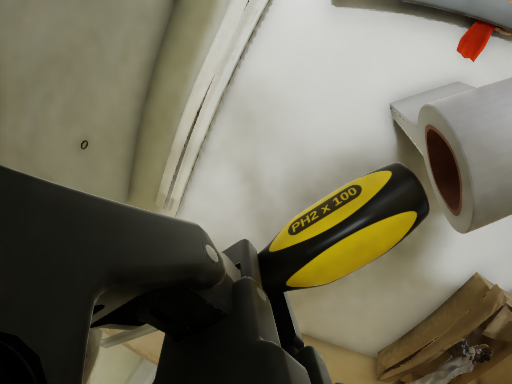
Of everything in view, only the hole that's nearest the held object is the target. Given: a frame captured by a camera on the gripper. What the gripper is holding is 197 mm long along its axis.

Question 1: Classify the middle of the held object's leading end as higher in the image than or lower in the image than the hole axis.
lower
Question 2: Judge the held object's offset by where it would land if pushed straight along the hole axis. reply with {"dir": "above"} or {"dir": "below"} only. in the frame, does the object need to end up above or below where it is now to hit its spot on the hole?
{"dir": "above"}
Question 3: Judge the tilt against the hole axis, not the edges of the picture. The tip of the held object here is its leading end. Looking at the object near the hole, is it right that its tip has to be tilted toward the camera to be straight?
Yes
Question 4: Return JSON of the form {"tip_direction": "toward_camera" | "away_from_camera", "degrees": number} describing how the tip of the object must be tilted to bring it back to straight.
{"tip_direction": "toward_camera", "degrees": 5}
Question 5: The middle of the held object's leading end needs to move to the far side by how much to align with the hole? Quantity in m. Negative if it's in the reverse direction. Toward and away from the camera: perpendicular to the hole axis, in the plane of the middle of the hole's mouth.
0.0063
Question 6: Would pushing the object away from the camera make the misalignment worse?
No
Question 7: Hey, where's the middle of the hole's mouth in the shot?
(442, 169)
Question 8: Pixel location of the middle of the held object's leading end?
(417, 184)
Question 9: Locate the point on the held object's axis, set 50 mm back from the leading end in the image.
(303, 254)
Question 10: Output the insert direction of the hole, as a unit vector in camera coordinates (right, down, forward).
[0.88, -0.30, -0.38]
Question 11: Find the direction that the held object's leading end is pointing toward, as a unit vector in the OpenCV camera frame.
[0.81, -0.52, -0.25]
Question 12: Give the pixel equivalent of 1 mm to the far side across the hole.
0.7
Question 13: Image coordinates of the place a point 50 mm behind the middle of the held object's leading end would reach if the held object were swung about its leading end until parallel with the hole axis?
(293, 223)
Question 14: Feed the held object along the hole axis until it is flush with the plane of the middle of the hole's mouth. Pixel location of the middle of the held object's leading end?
(449, 173)
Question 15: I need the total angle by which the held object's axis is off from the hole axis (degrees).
15°
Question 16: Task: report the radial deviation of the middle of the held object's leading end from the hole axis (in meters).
0.0067 m
